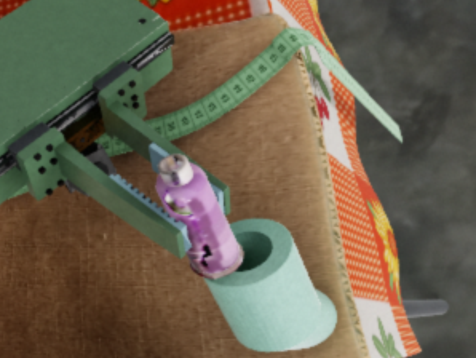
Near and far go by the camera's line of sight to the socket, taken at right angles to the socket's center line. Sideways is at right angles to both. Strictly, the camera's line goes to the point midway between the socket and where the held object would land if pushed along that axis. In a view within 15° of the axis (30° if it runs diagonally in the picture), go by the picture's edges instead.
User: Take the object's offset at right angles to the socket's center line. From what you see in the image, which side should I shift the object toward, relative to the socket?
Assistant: The right
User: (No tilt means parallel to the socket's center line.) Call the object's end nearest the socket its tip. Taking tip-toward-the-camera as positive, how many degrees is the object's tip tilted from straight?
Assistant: -2 degrees
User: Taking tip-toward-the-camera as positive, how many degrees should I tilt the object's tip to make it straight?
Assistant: 2 degrees
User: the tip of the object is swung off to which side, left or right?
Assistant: left
